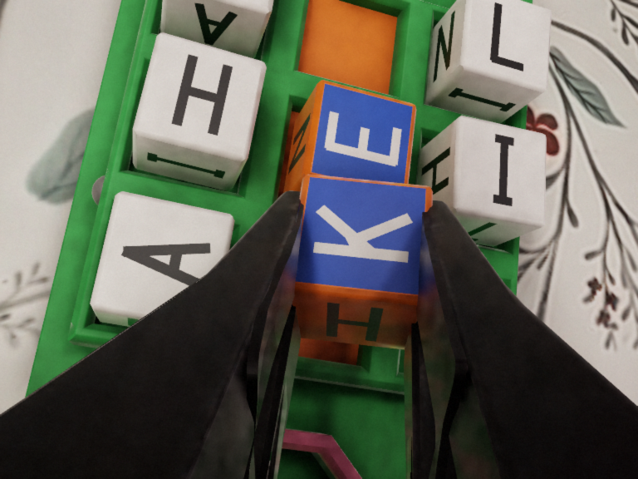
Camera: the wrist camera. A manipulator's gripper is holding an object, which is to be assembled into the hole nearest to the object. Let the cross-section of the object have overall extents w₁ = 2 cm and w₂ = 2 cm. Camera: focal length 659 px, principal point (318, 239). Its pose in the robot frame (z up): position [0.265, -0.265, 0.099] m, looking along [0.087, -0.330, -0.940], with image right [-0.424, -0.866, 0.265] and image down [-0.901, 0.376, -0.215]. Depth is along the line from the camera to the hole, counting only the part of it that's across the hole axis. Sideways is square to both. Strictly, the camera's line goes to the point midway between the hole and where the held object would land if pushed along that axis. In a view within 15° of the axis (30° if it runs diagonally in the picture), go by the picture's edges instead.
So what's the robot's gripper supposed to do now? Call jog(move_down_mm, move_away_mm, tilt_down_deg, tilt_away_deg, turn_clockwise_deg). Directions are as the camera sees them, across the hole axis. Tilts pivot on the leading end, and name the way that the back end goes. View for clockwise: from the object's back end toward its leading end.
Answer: jog(-1.0, -1.8, 21, 7, -1)
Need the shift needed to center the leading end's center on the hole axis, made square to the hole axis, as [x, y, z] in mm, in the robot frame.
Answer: [1.0, 1.8, 0.0]
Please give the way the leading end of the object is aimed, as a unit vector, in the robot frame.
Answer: [-0.36, -0.11, -0.93]
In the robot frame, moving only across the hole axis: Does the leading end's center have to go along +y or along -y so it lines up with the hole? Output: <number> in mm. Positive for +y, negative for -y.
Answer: 1.8
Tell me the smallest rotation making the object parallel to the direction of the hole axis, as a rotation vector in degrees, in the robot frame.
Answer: [6, -21, 0]
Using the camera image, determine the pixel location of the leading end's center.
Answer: (355, 290)
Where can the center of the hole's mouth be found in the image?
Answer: (318, 301)
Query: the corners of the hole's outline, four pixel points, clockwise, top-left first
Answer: (269, 232), (381, 254), (368, 371), (250, 352)
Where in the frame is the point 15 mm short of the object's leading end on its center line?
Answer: (360, 249)
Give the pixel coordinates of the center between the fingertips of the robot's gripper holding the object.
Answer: (361, 231)
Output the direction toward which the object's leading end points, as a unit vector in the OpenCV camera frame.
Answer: [0.00, 0.48, 0.88]
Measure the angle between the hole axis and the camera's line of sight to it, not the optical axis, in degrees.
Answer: 17 deg
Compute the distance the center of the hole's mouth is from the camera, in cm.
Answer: 12.9 cm
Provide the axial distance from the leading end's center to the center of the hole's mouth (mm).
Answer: 16.6 mm
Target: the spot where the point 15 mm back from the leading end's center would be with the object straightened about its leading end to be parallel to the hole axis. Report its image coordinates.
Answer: (387, 276)
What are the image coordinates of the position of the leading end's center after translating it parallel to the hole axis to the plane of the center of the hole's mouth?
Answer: (328, 302)
